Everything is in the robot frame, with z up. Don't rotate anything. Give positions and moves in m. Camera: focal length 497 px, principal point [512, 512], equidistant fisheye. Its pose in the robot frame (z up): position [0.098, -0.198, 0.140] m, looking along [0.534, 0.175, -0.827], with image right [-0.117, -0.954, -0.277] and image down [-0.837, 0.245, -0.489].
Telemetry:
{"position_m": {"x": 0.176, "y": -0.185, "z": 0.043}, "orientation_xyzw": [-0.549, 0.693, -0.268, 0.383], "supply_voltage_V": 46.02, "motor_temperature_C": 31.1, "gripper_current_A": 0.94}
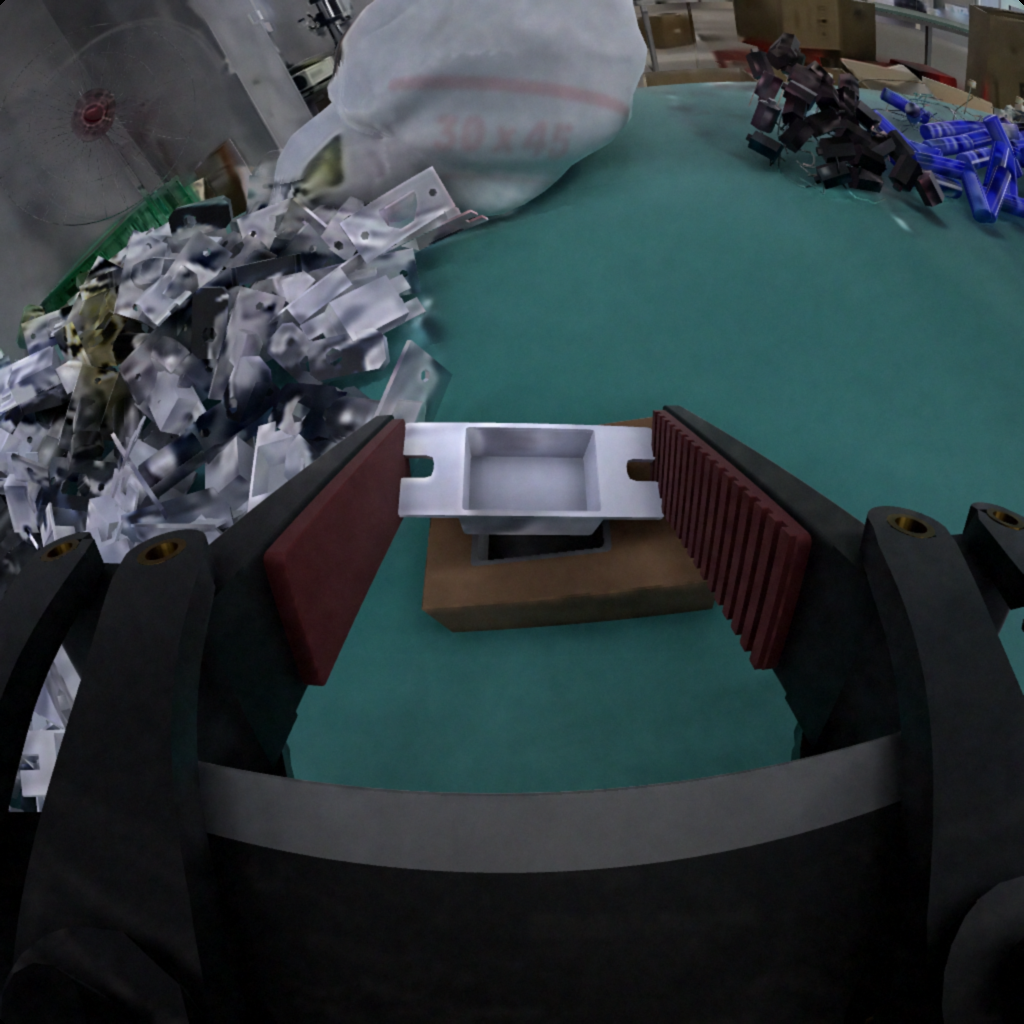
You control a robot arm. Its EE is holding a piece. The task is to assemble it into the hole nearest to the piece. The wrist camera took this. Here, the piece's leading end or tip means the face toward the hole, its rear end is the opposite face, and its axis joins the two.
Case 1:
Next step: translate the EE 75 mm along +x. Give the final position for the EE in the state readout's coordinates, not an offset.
{"x": 0.251, "y": -0.185, "z": 0.043}
